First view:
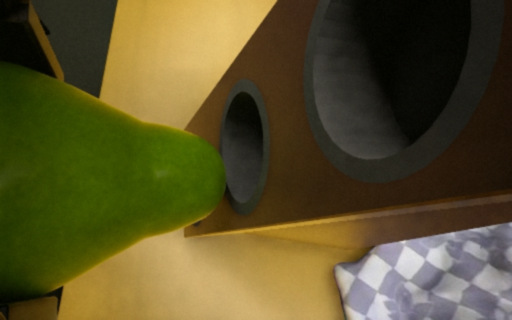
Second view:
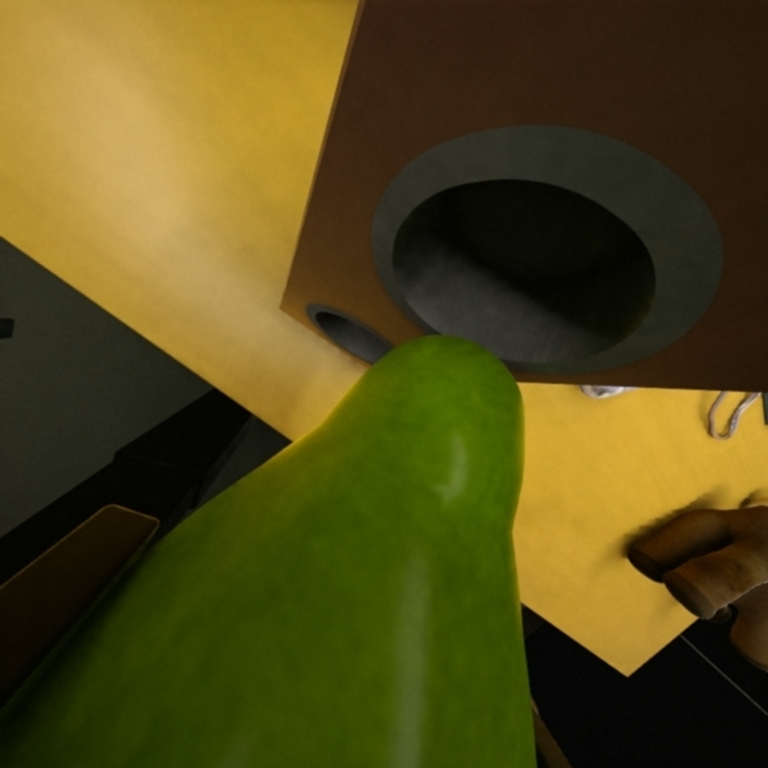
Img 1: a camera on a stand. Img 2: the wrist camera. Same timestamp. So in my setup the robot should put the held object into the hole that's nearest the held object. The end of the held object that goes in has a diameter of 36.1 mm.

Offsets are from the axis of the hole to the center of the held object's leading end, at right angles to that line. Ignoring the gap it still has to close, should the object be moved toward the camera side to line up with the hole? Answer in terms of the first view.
Yes
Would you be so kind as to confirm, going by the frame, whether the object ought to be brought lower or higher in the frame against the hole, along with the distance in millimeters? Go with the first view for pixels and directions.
Higher, 10.2 mm
